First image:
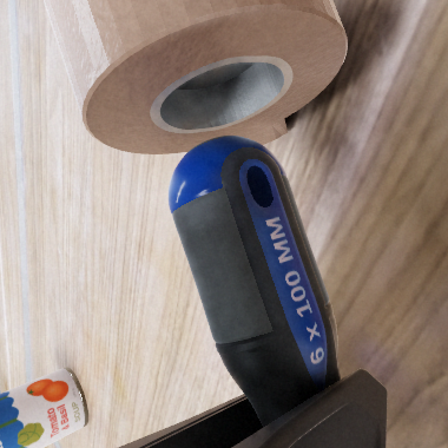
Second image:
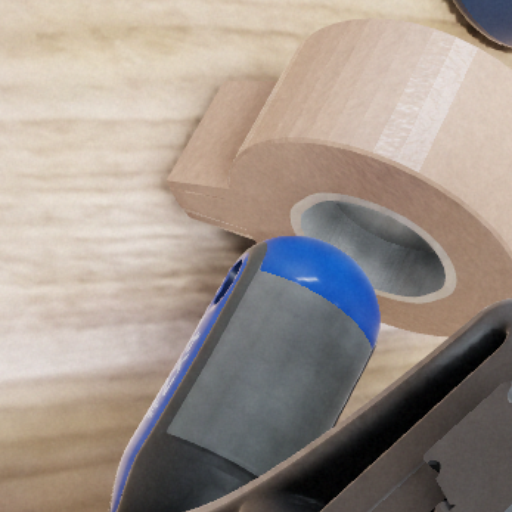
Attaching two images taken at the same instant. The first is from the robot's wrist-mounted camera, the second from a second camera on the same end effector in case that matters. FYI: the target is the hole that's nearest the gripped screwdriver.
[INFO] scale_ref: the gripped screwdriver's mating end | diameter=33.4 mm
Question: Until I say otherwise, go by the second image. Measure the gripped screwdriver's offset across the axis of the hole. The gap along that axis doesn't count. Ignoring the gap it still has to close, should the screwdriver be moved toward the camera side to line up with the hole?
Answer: No

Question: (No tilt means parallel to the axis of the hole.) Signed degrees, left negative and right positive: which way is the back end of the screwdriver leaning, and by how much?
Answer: -1.7°

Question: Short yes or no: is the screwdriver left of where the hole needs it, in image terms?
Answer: Yes
